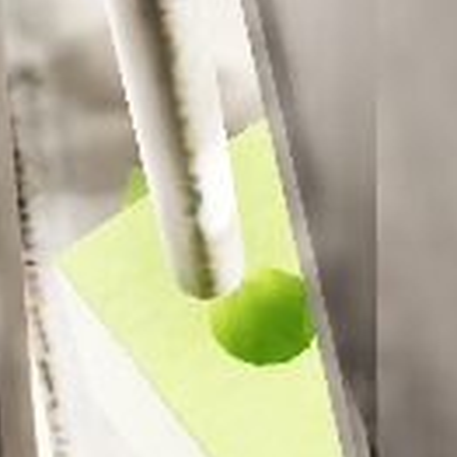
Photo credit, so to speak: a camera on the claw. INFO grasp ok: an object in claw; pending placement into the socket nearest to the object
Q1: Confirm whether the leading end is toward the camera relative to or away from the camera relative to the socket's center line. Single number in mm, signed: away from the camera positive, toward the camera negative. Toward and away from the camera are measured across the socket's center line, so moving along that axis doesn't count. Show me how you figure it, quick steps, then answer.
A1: Leading end at [207, 265], socket at [264, 316]
Gap along the axis ≈ 8.5 mm
Pushed straight in, it lands at [214, 307]
Its miss has a component of 14.7 px away from the camera
Scale that way ≈ 9.63 px/mm
Offset = 14.7 / 9.63 = 1.5 mm
=> +1.5
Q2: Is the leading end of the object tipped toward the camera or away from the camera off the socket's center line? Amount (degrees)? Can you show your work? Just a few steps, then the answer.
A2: If it were straight, the object would be seen about 28° from end-on
It's seen about 22° from end-on
Its rear end leans 28 - 22 = 6° toward the camera, so its leading end points away from the camera
=> away, 6°
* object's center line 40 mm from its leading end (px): [168, 63]
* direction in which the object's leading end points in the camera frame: [0.20, 0.52, 0.83]
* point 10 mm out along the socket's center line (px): [258, 266]
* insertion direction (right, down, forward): [0.19, 0.60, 0.78]
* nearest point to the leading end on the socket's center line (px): [259, 274]
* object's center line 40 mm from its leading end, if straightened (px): [166, 18]
